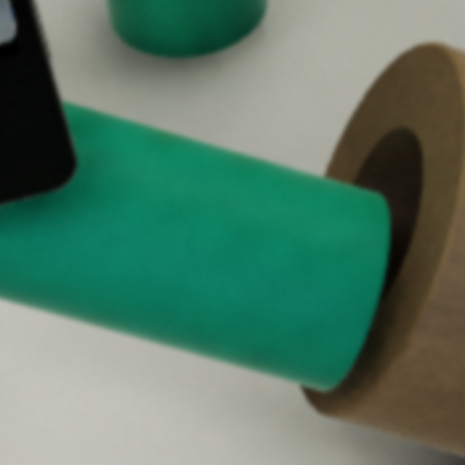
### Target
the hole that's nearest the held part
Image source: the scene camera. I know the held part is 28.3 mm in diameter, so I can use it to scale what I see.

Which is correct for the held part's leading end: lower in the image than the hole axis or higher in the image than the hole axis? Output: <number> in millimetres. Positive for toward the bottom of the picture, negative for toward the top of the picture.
+9.6
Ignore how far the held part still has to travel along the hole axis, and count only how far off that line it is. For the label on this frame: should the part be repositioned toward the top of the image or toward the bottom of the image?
Top
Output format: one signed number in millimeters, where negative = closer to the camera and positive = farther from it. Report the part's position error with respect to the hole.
-7.1
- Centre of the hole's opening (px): (375, 226)
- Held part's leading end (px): (353, 292)
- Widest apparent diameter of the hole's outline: 208 px
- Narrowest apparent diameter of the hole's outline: 75 px
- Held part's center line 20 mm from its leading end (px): (215, 253)
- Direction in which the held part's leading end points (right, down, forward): [0.95, 0.28, 0.12]
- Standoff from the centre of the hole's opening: 3.0 mm
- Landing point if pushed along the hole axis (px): (372, 298)
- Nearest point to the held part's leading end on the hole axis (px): (355, 220)
